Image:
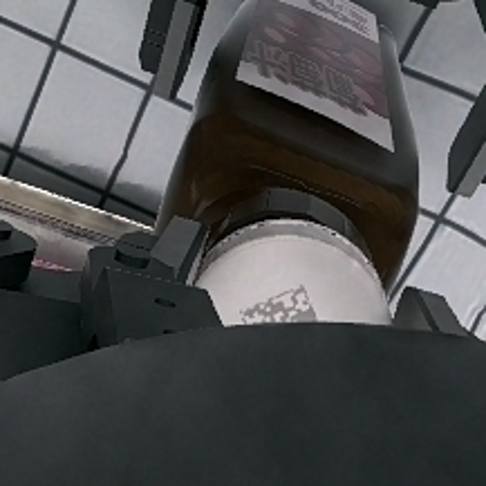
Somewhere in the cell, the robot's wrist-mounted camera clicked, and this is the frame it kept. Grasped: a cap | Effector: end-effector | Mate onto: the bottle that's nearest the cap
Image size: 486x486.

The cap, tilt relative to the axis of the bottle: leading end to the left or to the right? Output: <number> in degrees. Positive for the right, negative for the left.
-3
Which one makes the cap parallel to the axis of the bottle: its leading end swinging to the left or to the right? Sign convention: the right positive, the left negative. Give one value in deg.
3
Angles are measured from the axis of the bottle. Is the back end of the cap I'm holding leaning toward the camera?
Yes.
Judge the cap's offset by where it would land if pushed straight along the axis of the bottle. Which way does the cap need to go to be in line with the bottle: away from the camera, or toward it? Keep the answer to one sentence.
It needs to go away from the camera.
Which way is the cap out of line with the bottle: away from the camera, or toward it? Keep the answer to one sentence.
It is out of line toward the camera.
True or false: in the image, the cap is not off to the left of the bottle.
True
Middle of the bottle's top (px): [280, 280]
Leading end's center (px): [285, 321]
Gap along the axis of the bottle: 18 mm
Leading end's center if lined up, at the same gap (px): [274, 330]
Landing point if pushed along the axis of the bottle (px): [290, 272]
